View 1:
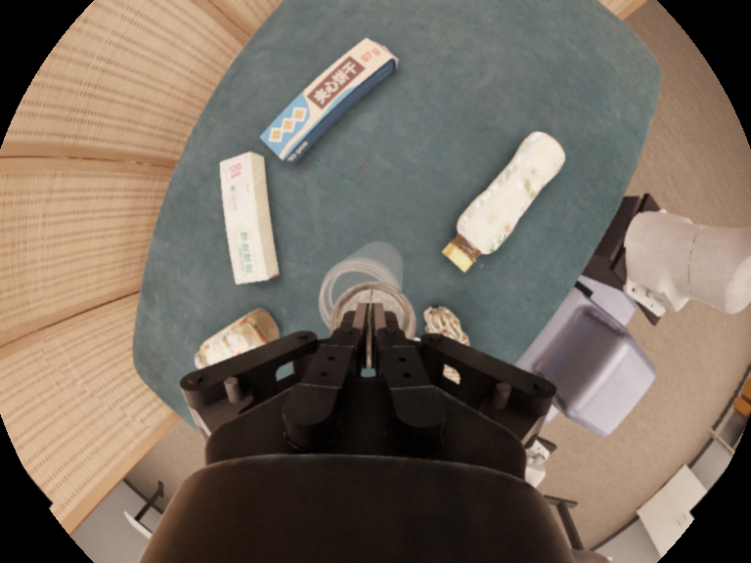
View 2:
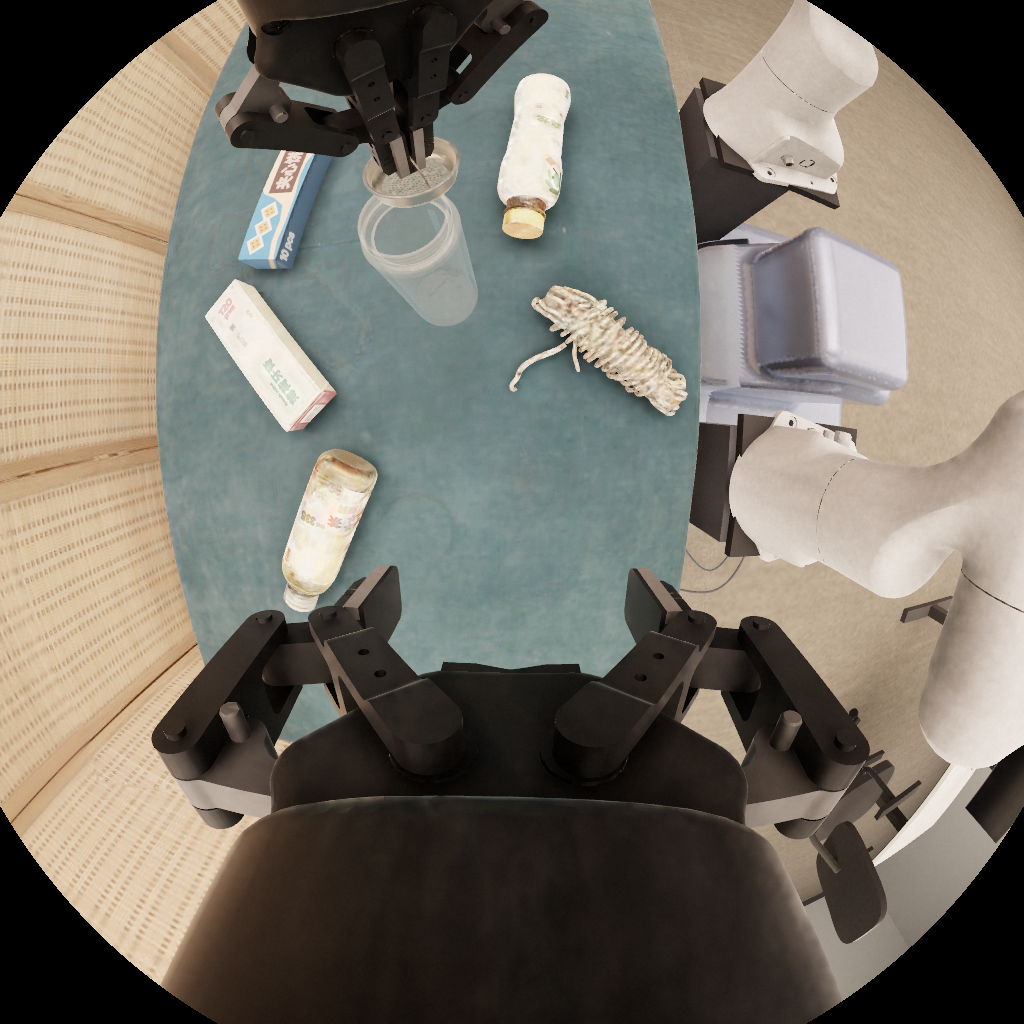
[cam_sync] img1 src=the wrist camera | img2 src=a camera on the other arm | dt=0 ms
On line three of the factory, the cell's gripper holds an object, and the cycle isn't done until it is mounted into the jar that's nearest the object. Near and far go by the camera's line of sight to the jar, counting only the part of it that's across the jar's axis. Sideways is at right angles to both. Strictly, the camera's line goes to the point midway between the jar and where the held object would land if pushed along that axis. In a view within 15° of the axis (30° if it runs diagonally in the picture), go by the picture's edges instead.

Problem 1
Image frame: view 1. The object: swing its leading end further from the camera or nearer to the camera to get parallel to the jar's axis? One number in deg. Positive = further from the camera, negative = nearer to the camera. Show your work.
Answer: Leading end at [372, 320]
10 mm back along its center line: [372, 323]
If it were straight, that would be at [371, 325]
The difference has a component of 2.8 px nearer to the camera
At about 1.51 px/mm, that's 2.8 / 1.51 = 1.9 mm
Its tail end leans asin(1.9 / 10) = 11° that way, so its leading end points further from the camera
Final answer: -11
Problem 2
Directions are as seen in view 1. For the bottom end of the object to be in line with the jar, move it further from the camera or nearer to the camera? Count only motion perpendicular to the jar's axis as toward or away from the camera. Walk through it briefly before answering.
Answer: View 1: leading end at [372, 320], jar at [355, 306]
View 2: leading end at [415, 181], jar at [402, 216]
Let g be the gap along the axis, d the offset away from view 1's camera, and s the offset to the right in view 1
s ≈ 14.6 mm
In view 1 it looks 2.2 mm out along the axis: 0.36 g + 0.93 d - 0.09 s = 2.2
In view 2 it looks 15.5 mm out along the axis: 0.52 g - 0.81 d - 0.26 s = 15.5
Solving: g = 26.8 mm, d = -6.6 mm
Final answer: Further
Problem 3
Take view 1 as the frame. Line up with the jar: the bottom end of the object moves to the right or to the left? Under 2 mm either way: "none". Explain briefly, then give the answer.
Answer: Leading end at [372, 320], jar at [355, 306]
Gap along the axis ≈ 27.0 mm
Pushed straight in, it lands at [377, 306]
Its miss has a component of 19.8 px to the right
Scale that way ≈ 1.35 px/mm
Offset = 19.8 / 1.35 = 14.7 mm
Final answer: Left
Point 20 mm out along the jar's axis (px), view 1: [350, 315]
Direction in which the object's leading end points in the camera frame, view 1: [-0.01, -0.07, 1.00]
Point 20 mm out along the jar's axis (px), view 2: [393, 202]
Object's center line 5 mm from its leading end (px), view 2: [413, 176]
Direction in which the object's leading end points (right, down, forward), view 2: [-0.02, -0.05, 1.00]
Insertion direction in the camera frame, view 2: [-0.01, -0.24, 0.97]
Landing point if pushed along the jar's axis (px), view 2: [424, 203]
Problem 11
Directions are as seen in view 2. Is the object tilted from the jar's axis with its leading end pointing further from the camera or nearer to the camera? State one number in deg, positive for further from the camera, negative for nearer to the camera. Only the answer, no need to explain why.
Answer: -10
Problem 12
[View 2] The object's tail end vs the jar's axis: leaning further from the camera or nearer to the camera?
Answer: Further
